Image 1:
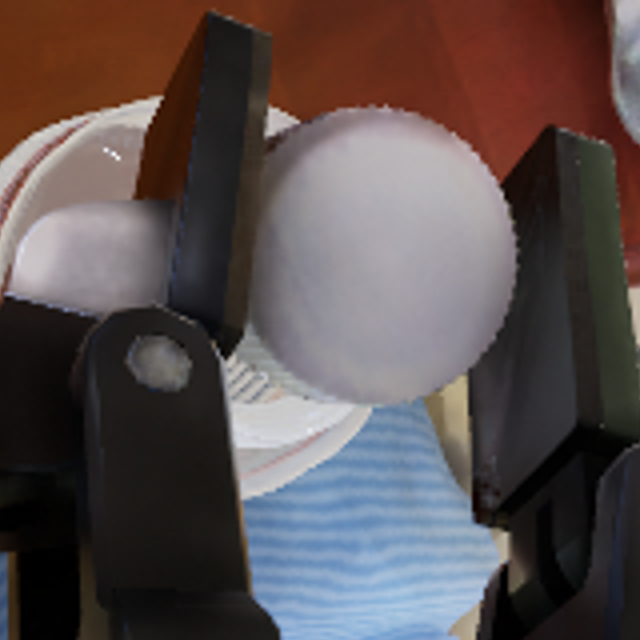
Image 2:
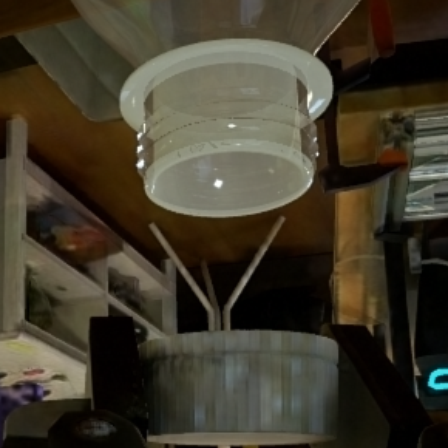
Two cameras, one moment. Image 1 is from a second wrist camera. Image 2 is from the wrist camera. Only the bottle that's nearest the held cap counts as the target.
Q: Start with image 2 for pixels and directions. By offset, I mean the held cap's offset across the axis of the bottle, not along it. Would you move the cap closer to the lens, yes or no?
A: Yes

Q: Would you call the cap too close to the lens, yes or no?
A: No

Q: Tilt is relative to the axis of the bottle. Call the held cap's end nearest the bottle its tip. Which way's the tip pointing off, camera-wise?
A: Toward the camera.

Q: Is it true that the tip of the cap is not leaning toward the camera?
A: No
